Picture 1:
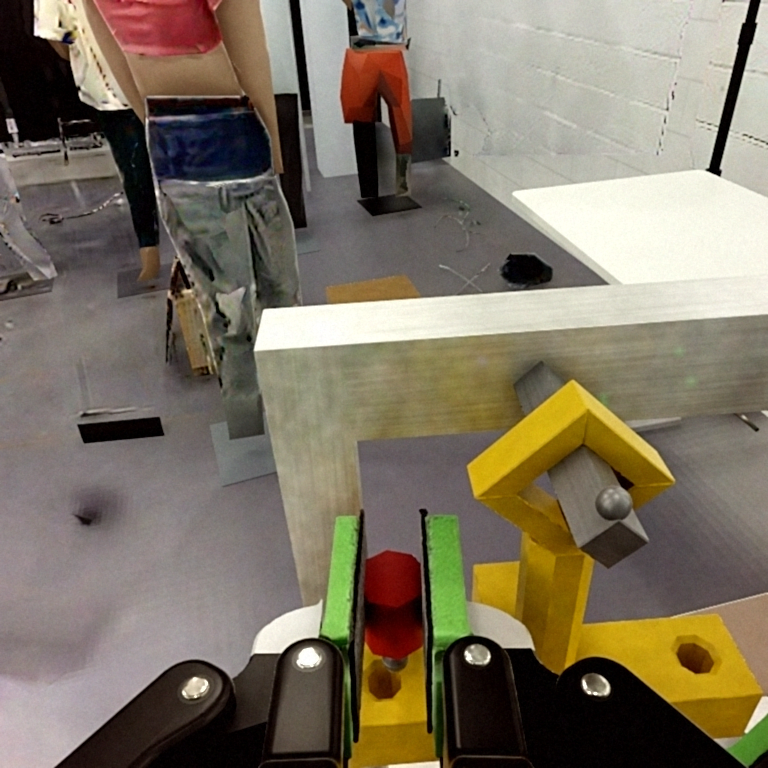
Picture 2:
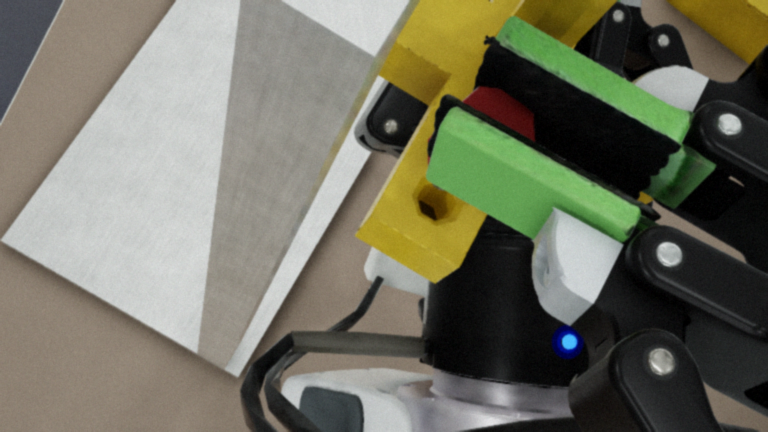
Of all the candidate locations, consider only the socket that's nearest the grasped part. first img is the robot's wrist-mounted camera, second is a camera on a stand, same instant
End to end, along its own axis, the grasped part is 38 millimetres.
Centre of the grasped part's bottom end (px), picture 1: [395, 667]
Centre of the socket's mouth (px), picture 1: [384, 679]
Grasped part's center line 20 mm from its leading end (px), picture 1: [393, 623]
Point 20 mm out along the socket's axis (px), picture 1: [380, 634]
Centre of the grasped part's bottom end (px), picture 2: [438, 181]
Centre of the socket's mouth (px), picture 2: [438, 199]
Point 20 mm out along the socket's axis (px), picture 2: [463, 174]
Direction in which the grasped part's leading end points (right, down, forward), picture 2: [-0.24, 0.25, 0.94]
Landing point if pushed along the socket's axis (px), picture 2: [436, 183]
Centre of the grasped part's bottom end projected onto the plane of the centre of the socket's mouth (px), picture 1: [395, 671]
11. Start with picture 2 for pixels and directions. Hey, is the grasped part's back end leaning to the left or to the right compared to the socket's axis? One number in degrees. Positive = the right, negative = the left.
2
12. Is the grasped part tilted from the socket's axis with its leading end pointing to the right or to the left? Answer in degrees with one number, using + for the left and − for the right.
2
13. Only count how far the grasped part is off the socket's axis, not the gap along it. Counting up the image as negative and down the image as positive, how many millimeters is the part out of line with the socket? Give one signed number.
-3.9 mm
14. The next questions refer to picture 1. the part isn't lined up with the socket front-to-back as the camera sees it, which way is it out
back, away from the camera
